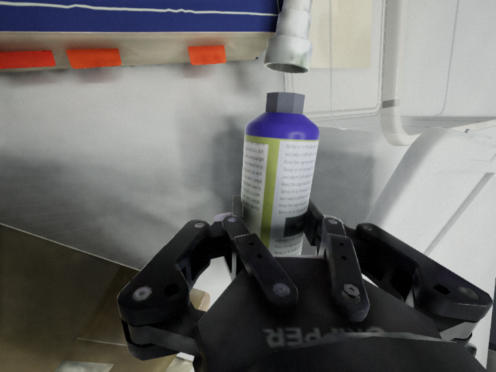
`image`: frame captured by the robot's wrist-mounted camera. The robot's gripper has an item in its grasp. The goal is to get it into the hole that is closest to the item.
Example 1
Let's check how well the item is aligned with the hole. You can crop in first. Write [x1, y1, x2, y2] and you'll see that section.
[160, 10, 410, 260]
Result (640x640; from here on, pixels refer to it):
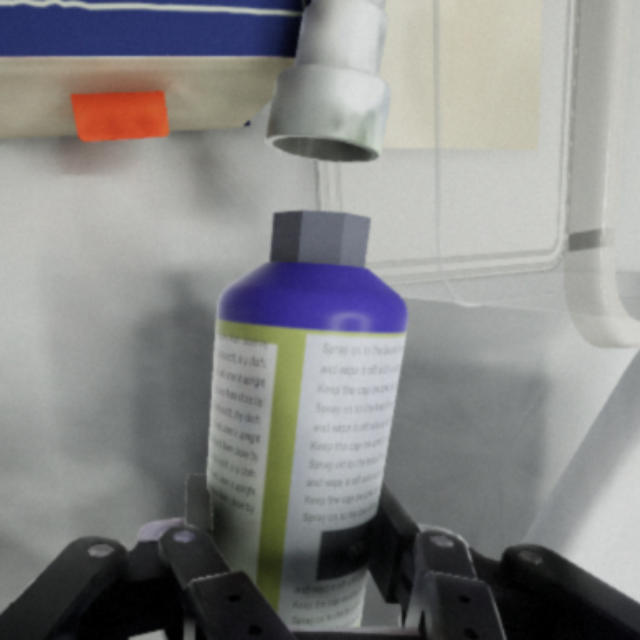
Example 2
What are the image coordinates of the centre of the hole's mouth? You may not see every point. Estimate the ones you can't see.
(321, 149)
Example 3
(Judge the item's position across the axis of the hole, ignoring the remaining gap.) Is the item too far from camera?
No
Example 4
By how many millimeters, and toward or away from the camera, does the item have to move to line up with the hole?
14.1 mm away from the camera.
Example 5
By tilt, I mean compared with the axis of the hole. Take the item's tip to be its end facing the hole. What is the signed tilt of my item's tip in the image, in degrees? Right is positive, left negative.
-4.7°
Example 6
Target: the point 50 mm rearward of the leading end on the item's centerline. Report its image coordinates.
(300, 408)
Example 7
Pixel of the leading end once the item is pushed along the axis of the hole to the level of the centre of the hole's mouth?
(335, 139)
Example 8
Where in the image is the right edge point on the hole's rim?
(372, 156)
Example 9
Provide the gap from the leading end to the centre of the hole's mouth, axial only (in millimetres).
17.8 mm
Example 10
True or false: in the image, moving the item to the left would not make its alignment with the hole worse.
True
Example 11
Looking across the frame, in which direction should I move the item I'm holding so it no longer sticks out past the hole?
To the left.
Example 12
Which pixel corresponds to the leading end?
(320, 217)
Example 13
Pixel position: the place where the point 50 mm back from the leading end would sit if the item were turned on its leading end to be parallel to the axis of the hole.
(286, 404)
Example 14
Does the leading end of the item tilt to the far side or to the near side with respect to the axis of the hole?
far side
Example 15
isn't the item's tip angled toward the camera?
no
